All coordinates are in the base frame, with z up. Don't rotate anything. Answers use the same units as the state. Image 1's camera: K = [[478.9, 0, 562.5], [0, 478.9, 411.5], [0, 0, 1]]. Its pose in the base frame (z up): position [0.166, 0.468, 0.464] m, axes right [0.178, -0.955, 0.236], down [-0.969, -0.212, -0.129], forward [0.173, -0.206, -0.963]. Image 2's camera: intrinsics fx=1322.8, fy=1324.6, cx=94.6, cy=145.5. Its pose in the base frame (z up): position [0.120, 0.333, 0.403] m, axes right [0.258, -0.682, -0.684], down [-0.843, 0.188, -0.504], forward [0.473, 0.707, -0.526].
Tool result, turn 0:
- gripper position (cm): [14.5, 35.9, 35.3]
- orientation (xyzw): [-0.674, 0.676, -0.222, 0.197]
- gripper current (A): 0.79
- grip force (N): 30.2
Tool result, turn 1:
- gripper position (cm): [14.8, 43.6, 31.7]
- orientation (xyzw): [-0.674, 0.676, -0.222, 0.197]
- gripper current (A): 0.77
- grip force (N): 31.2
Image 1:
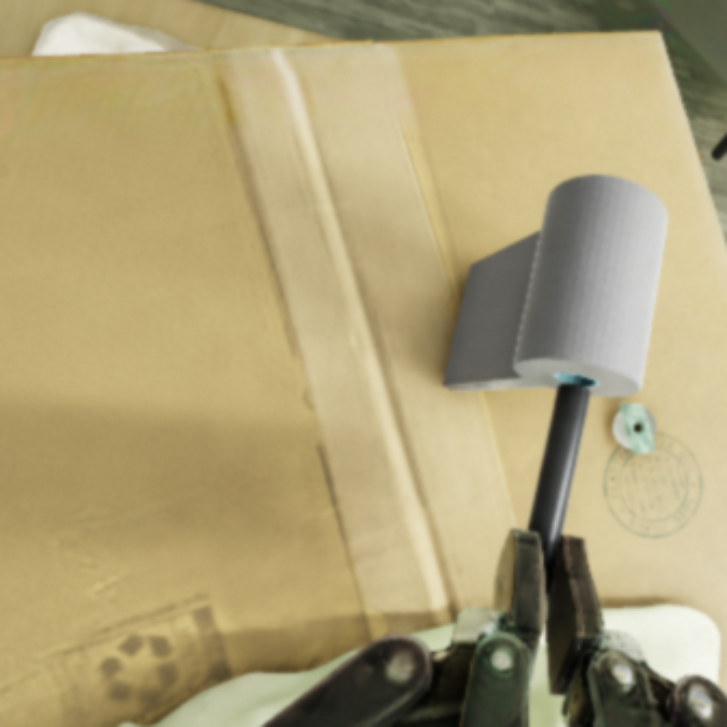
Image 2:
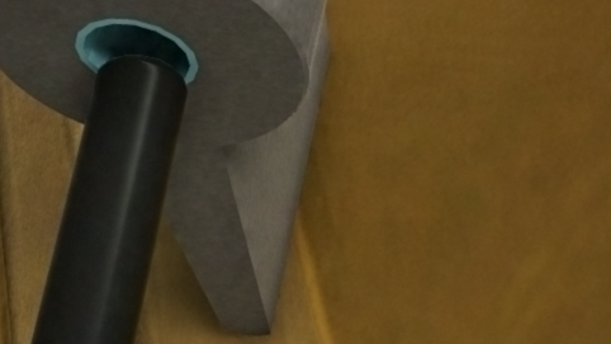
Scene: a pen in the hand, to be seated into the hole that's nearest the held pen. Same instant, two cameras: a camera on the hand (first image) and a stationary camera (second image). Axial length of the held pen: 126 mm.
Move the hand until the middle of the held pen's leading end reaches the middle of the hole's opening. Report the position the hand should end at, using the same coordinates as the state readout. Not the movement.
[14.9, 43.6, 31.9]
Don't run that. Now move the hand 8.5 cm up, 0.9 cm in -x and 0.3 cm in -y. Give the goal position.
[13.9, 43.3, 40.2]
